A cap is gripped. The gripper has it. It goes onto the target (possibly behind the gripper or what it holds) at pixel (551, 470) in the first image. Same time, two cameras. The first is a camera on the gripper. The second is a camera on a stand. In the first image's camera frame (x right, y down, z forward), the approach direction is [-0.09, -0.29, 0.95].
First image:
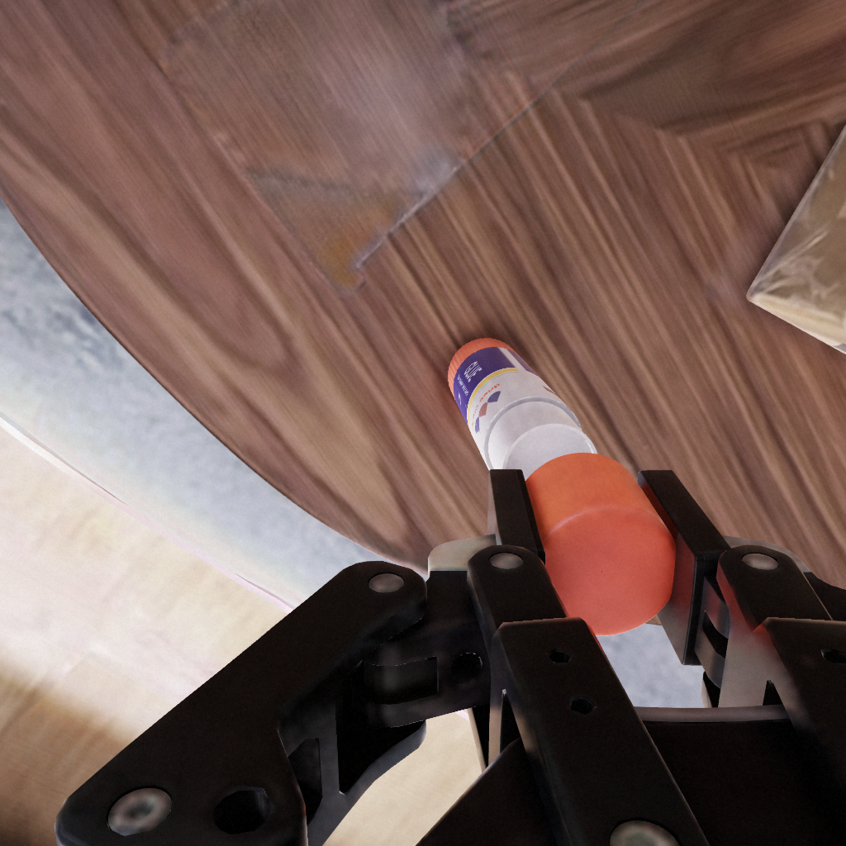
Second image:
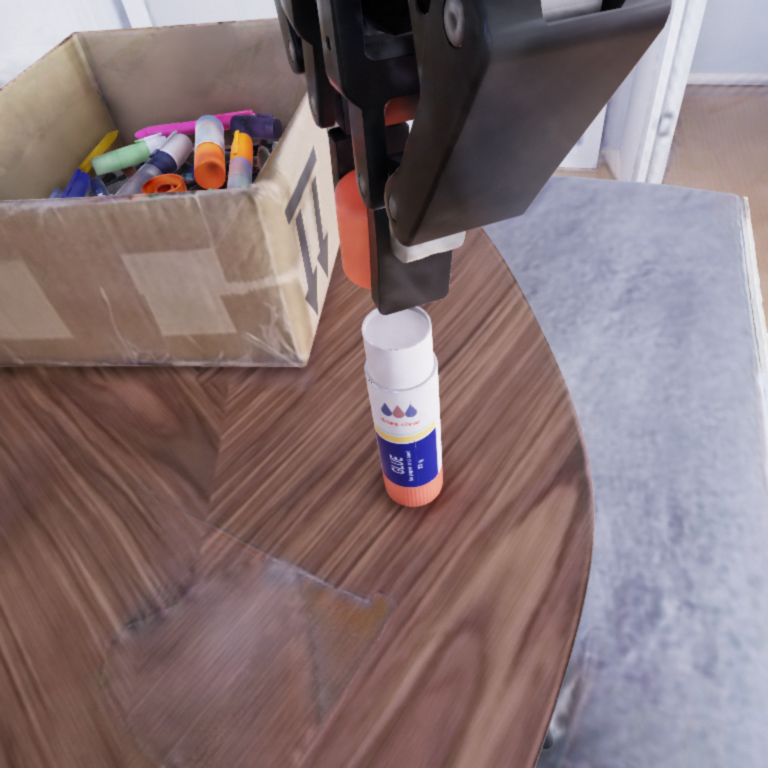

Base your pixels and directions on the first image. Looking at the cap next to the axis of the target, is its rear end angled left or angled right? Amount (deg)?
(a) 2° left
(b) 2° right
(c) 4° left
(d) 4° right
c
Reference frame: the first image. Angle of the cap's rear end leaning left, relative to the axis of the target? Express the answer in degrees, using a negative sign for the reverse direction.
4
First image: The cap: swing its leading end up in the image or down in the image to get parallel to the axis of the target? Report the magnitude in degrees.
Down, 1°
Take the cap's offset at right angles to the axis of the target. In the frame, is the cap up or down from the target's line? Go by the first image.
It's up from the line in the frame.
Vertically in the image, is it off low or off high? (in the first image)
High
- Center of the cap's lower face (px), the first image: (578, 512)
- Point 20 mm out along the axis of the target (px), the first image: (573, 503)
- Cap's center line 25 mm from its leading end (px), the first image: (605, 572)
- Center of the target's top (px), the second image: (396, 325)
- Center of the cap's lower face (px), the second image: (386, 261)
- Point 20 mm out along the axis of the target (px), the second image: (391, 278)
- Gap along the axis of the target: 27.9 mm
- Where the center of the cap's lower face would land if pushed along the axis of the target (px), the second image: (394, 328)
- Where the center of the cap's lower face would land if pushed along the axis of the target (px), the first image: (546, 466)
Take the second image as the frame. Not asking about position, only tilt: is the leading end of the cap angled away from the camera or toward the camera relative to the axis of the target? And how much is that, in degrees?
Away, 4°
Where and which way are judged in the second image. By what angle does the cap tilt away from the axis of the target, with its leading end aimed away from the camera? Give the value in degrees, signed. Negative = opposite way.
4
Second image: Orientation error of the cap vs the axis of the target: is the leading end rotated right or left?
Left
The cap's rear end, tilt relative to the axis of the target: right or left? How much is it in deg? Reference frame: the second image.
Right, 3°
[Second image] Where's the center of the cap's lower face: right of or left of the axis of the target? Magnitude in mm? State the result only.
Left, 0.8 mm
